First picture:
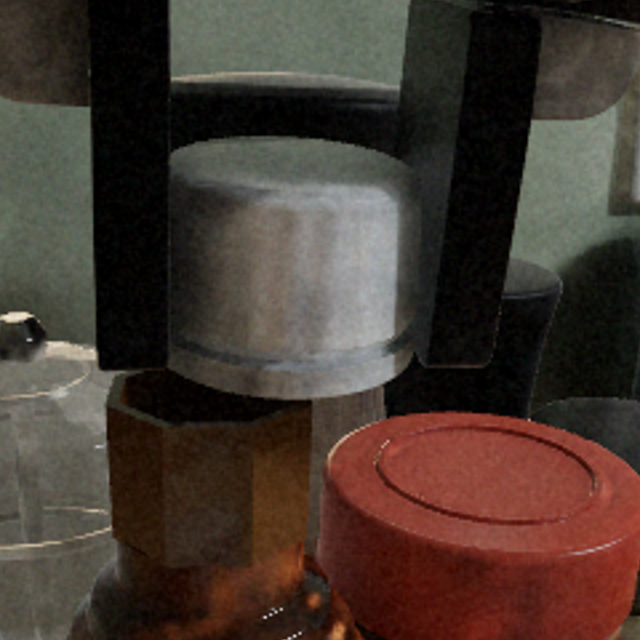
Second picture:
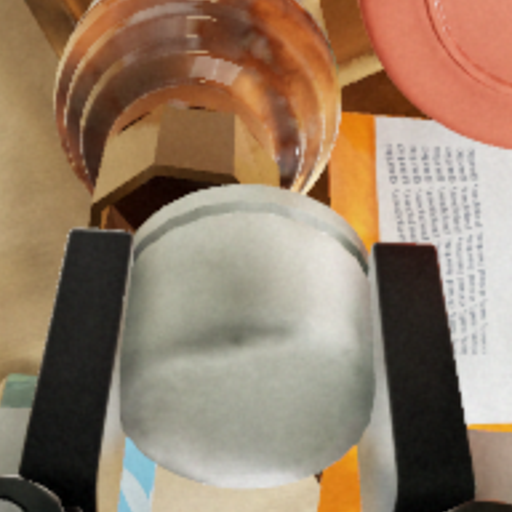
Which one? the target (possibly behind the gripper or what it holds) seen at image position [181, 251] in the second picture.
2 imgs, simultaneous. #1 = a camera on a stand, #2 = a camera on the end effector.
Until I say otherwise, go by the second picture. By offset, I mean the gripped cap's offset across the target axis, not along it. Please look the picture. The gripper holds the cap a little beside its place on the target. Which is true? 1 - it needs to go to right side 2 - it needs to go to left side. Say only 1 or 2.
2
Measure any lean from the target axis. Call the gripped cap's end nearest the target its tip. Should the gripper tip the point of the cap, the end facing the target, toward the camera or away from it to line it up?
Away from it
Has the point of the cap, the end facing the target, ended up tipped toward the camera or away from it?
Toward the camera
